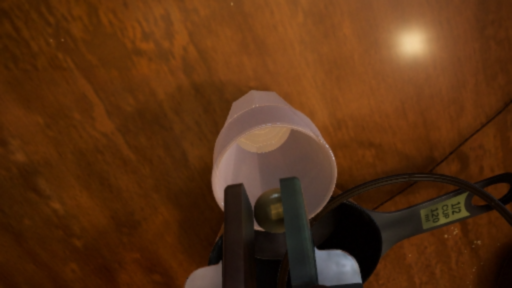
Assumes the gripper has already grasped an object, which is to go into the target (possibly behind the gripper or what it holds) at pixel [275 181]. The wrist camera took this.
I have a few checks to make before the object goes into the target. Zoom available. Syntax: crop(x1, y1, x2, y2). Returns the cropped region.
crop(110, 0, 370, 260)
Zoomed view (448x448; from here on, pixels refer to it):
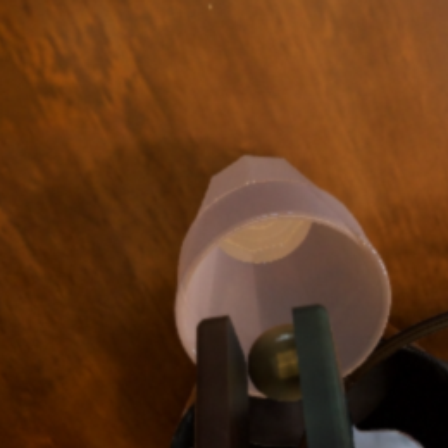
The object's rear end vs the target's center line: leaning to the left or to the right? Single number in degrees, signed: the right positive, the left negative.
+1
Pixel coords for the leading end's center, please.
(285, 354)
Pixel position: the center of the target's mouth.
(284, 312)
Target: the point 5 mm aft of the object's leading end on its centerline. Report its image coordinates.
(289, 367)
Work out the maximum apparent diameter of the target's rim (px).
200 px
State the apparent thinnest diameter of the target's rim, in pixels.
170 px
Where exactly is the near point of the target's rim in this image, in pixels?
(262, 223)
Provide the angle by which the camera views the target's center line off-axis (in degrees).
32°
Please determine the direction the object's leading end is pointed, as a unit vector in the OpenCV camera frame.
[-0.10, -0.38, 0.92]
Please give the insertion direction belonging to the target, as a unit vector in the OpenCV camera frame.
[-0.09, -0.44, 0.89]
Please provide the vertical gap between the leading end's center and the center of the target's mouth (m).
0.0170 m
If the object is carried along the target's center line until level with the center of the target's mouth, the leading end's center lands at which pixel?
(275, 312)
